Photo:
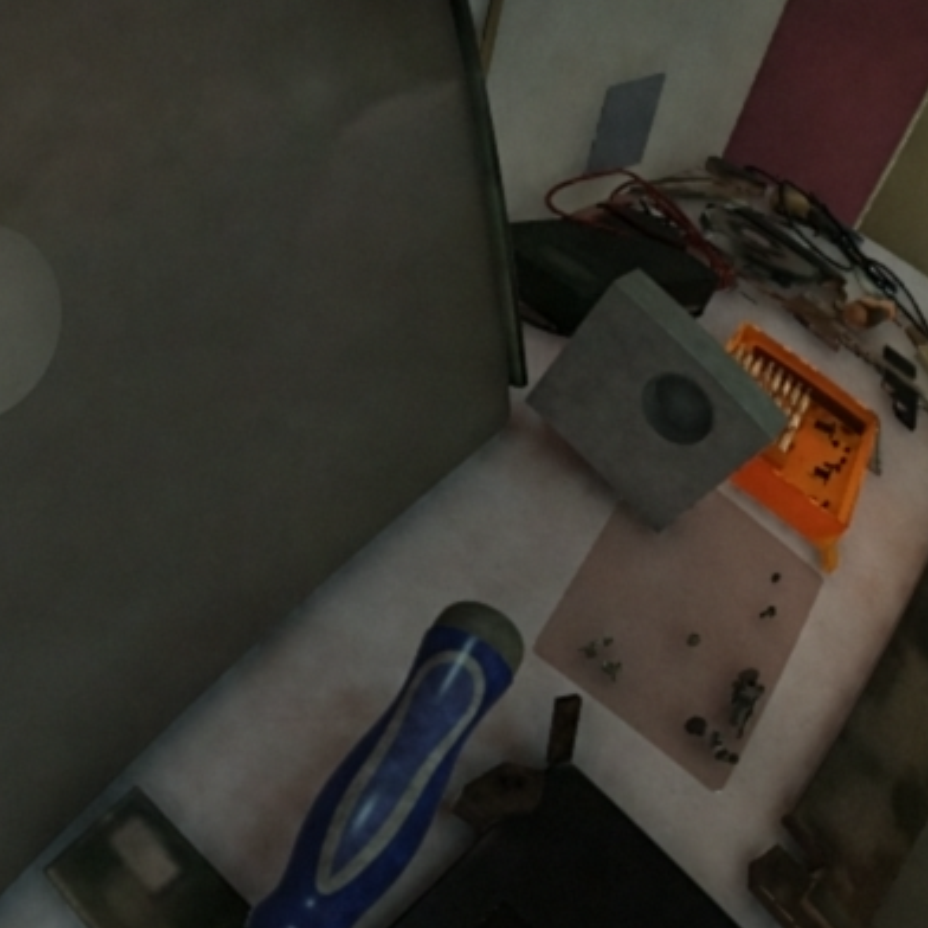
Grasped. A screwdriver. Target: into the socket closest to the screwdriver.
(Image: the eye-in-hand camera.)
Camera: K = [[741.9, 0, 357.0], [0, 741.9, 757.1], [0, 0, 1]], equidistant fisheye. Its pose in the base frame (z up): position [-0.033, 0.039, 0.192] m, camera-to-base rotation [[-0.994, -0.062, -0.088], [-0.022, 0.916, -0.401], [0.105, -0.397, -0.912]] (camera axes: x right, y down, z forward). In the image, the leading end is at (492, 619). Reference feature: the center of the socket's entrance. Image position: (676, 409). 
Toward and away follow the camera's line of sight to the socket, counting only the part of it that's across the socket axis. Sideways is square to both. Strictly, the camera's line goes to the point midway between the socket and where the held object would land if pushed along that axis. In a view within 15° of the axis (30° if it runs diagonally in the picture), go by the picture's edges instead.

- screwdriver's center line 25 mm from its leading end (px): (441, 703)
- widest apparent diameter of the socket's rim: 80 px
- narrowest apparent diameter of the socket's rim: 63 px
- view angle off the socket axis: 32.2°
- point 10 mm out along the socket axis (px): (665, 419)
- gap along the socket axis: 12.3 cm
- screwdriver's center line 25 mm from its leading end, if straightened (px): (427, 685)
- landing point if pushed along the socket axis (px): (689, 419)
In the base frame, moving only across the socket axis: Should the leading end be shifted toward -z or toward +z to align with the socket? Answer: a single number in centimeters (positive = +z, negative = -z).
0.1
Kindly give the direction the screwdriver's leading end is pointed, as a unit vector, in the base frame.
[-0.49, -0.86, 0.14]
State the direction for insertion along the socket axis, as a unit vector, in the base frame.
[-0.64, -0.77, 0.00]
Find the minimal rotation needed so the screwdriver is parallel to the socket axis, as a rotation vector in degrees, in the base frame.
[6, -5, -10]
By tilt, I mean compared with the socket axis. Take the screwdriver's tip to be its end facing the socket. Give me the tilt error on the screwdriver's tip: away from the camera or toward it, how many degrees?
Toward the camera, 5.7°
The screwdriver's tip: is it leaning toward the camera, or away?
toward
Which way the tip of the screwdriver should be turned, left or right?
It should be turned to the right.
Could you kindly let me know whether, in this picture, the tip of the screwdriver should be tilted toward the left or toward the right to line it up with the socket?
The tip should be tilted toward the right.
